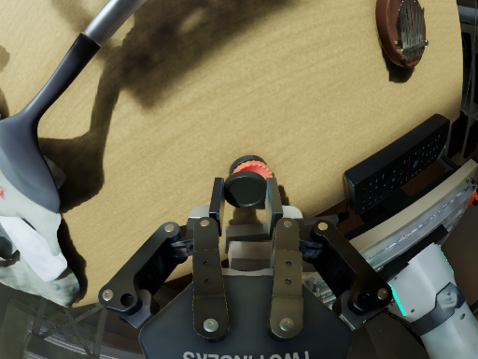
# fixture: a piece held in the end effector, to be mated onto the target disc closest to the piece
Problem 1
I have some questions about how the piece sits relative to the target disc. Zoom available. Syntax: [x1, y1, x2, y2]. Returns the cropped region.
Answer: [170, 130, 280, 240]
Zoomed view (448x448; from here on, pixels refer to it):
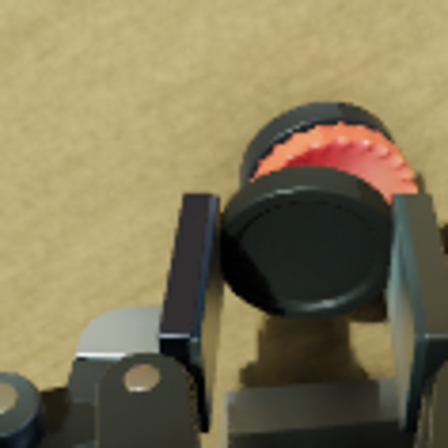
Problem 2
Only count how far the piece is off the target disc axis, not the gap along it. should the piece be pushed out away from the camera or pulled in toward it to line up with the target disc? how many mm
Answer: pushed out away from the camera, 2 mm
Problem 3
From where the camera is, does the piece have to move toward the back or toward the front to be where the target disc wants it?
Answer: back
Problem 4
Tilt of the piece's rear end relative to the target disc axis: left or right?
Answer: left
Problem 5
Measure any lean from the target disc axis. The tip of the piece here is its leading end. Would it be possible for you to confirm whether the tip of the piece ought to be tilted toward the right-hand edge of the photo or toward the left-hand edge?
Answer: It ought to be tilted toward the left-hand edge.
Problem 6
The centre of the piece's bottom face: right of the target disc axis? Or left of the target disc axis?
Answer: left
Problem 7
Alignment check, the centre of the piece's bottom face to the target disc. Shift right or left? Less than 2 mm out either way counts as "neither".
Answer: right
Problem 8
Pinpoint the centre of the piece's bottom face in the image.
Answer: [307, 234]
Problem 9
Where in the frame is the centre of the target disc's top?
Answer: [336, 213]
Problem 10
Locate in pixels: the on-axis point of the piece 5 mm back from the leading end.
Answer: [307, 253]
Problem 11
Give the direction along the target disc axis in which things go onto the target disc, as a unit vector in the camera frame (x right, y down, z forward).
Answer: [-0.17, -0.59, 0.79]
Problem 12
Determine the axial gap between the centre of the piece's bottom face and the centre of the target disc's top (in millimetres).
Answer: 6 mm
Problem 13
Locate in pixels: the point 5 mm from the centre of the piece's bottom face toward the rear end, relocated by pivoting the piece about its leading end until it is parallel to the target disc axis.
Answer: [313, 251]
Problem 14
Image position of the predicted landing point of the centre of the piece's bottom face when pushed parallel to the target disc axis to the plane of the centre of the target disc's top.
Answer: [301, 215]
